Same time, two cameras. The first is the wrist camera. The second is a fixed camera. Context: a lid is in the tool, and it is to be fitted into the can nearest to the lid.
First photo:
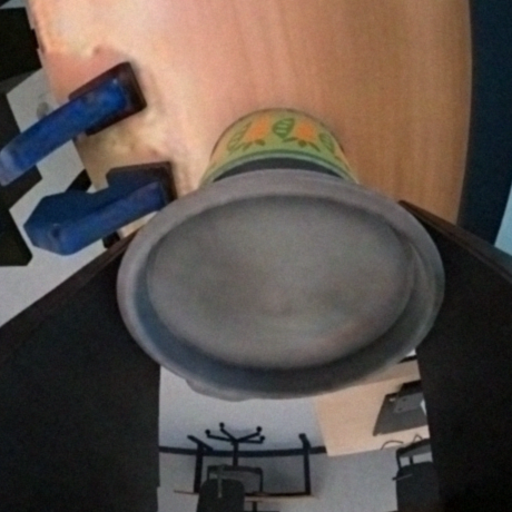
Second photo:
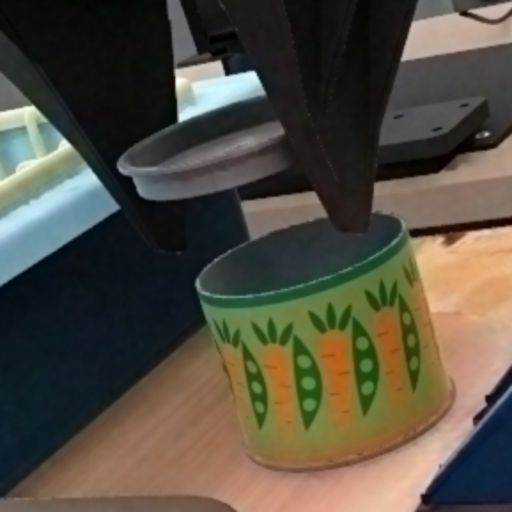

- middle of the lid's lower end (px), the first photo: [281, 298]
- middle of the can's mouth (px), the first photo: [279, 245]
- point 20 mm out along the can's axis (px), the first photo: [280, 291]
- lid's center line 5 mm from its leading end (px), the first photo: [281, 316]
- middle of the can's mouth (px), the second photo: [300, 252]
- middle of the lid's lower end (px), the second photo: [241, 159]
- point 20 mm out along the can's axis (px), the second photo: [280, 187]
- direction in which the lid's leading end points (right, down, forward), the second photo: [0.29, 0.90, 0.32]
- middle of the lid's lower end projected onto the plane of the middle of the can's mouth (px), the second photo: [275, 268]
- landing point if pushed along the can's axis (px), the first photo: [279, 215]
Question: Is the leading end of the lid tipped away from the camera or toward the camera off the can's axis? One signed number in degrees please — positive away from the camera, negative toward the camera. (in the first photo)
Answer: +1.0
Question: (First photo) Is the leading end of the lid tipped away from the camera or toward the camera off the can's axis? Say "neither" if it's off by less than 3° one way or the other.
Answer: neither
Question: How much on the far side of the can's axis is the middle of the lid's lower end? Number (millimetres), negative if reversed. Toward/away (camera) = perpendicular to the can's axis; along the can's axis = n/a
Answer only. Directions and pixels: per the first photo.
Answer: -11.9
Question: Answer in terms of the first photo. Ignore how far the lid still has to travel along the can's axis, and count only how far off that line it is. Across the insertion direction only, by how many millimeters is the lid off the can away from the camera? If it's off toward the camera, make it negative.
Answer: -11.9 mm
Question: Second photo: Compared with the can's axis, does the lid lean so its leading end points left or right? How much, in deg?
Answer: 1.0° right
